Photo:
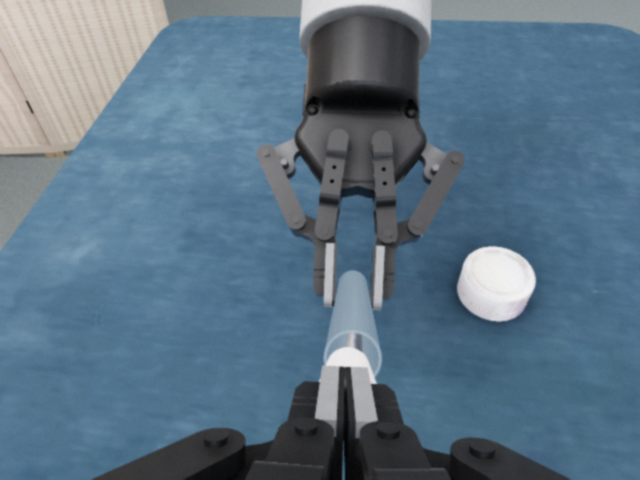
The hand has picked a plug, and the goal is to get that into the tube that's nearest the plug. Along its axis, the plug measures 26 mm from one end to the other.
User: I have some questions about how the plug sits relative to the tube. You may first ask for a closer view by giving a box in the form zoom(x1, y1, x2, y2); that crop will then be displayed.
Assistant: zoom(280, 310, 400, 430)
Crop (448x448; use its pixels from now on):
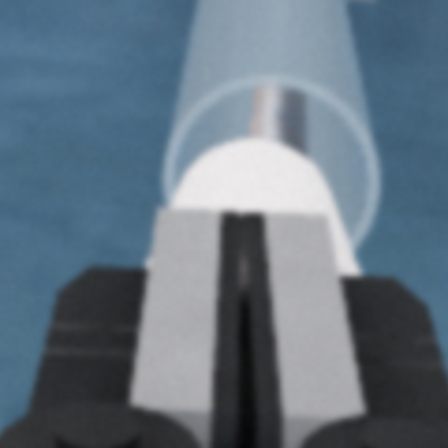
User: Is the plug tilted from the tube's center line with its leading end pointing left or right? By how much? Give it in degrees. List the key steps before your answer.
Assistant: Leading end at (253, 211)
10 mm back along its center line: (252, 259)
If it were straight, that would be at (253, 244)
The difference has a component of 0.7 px left
At about 11.17 px/mm, that's 0.7 / 11.17 = 0.1 mm
Its tail end leans asin(0.1 / 10) = 1° that way, so its leading end points right
Final answer: Right, 1°
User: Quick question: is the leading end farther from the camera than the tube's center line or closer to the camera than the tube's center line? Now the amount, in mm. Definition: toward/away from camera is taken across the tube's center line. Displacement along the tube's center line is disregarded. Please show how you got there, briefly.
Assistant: Leading end at (253, 211), tube at (271, 183)
Gap along the axis ≈ 4.1 mm
Pushed straight in, it lands at (254, 199)
Its miss has a component of 16.4 px farther from the camera
Scale that way ≈ 10.18 px/mm
Offset = 16.4 / 10.18 = 1.6 mm
Final answer: Farther, 1.6 mm
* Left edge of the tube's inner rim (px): (174, 182)
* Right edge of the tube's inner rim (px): (368, 184)
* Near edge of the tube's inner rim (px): (270, 87)
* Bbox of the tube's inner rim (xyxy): [176, 88, 365, 277]
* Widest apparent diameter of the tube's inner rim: 192 px
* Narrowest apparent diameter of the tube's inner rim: 188 px
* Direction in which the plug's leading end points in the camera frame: [0.06, -0.18, 0.98]
